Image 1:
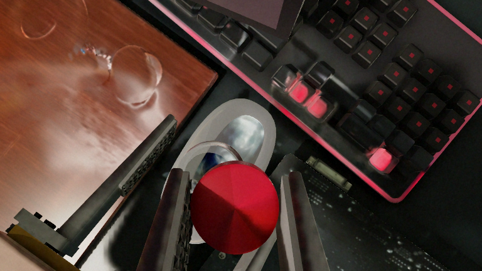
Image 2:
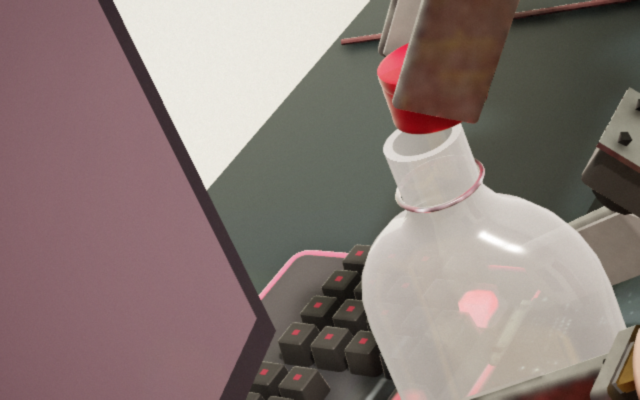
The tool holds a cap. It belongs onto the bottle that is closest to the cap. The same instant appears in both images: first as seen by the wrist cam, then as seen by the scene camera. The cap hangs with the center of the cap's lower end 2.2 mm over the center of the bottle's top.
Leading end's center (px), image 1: (235, 201)
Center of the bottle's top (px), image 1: (208, 177)
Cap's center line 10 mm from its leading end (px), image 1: (235, 205)
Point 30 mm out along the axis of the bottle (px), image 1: (199, 184)
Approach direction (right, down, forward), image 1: [0.01, 0.04, 1.00]
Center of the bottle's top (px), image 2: (422, 137)
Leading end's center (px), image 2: (440, 106)
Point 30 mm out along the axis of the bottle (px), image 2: (389, 54)
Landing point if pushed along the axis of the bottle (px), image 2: (442, 112)
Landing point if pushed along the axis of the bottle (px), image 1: (235, 200)

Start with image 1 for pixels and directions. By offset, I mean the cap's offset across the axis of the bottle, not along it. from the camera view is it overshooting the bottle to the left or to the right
to the right

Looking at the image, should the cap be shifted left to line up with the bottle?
Yes

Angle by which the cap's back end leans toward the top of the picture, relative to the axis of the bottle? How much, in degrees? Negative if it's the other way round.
-1

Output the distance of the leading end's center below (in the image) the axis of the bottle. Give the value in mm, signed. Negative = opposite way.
9

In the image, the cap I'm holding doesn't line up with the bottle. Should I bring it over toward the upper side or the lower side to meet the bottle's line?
upper

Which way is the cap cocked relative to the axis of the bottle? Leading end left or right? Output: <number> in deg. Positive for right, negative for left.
-1

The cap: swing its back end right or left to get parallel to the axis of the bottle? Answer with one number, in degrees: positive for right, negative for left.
-1
